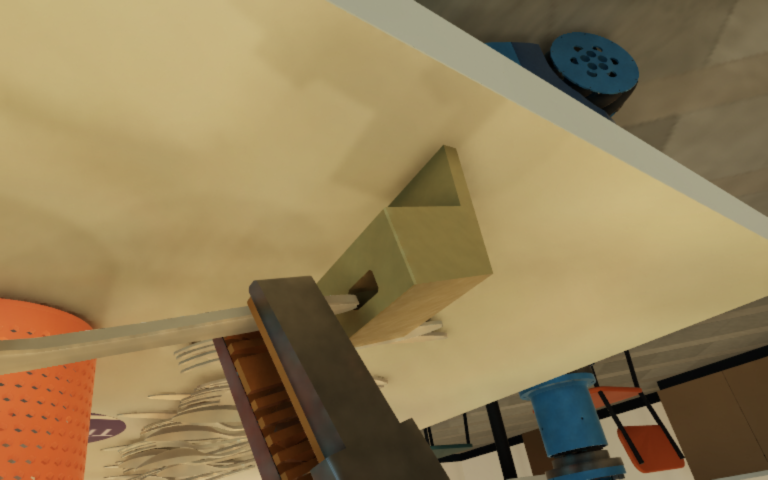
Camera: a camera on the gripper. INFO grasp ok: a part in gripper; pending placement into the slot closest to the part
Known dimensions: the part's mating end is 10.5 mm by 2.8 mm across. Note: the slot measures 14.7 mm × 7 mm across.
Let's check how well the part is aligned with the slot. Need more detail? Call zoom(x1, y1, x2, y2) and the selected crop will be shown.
zoom(310, 240, 420, 350)
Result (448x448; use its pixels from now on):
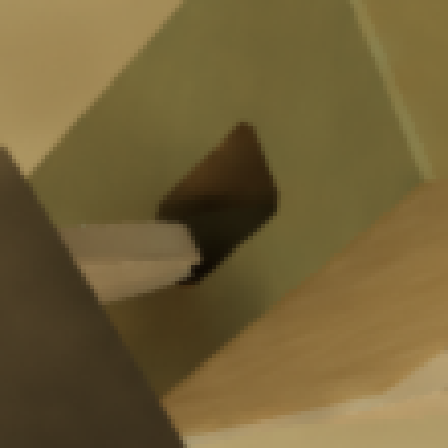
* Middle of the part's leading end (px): (189, 252)
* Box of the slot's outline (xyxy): [152, 114, 283, 296]
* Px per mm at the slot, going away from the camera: 8.0
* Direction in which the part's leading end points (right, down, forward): [0.66, -0.02, 0.75]
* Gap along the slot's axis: 2.2 mm
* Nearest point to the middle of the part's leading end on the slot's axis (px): (188, 211)
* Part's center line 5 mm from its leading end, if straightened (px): (127, 262)
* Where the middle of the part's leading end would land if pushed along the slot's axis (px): (215, 248)

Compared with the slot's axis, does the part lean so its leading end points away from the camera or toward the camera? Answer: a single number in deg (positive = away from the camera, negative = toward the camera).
+11.7

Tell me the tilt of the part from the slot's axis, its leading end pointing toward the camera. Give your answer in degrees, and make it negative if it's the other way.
-11.7

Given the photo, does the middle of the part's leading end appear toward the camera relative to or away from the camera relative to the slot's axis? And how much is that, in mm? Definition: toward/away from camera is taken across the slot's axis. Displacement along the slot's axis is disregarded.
Away, 0.7 mm
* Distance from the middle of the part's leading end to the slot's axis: 2.9 mm
